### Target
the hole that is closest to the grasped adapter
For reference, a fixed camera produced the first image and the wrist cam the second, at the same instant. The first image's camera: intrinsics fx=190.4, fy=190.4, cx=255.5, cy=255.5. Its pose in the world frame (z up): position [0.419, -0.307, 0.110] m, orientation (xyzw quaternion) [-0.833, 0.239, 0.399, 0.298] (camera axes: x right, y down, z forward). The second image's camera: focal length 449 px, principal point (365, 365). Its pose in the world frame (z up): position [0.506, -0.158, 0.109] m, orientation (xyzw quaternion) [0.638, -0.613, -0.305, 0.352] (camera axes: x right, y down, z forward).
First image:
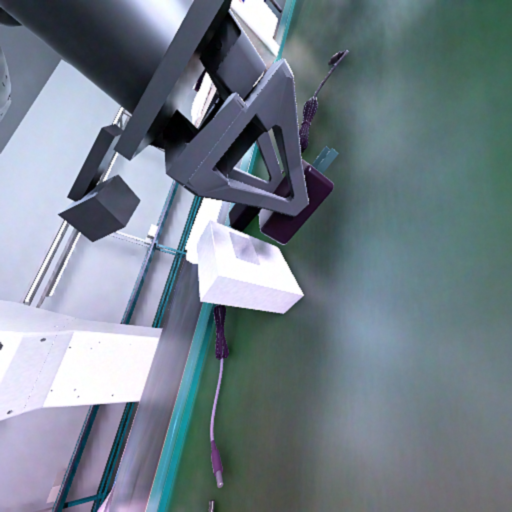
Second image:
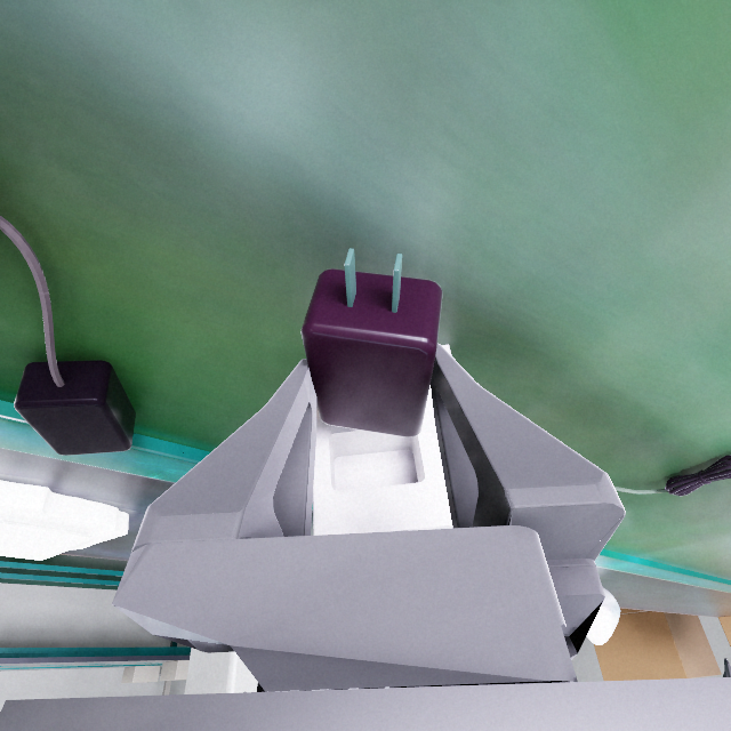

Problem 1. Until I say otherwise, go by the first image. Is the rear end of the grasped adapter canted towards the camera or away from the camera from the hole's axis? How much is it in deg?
Towards, 1°

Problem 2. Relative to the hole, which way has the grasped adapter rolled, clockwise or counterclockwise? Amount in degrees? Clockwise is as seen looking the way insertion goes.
Clockwise, 16°

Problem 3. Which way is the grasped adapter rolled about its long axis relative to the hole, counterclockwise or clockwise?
Clockwise

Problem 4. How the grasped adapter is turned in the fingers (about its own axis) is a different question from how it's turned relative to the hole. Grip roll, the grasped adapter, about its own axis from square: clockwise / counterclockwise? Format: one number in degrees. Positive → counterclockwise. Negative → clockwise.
-12

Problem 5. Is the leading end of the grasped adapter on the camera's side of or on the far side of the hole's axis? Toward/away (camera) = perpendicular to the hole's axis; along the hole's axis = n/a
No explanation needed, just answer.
Far side

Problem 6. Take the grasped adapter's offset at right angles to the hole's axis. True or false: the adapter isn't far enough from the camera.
False

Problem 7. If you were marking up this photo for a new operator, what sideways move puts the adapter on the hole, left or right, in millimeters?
Left, 9 mm

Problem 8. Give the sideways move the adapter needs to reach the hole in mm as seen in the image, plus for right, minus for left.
-9 mm
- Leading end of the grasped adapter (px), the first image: (270, 230)
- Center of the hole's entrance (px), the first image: (244, 247)
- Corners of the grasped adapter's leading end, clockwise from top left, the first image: (257, 215), (278, 228), (283, 247), (259, 232)
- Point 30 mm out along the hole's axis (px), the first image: (262, 223)
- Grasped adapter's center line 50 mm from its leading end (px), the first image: (307, 181)
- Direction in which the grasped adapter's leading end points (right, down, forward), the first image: [-0.55, 0.69, 0.47]
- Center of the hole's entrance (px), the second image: (375, 457)
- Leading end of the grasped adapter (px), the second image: (374, 404)
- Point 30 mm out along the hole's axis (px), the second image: (374, 425)
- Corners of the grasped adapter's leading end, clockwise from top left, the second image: (337, 372), (422, 384), (415, 440), (323, 425)
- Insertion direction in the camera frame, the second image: [0.03, 0.57, 0.82]
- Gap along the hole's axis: 27 mm
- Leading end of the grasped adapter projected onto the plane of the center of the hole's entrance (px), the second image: (375, 434)
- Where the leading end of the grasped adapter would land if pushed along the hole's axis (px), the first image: (253, 251)

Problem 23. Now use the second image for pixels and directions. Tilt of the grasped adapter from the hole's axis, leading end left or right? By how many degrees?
Left, 1°
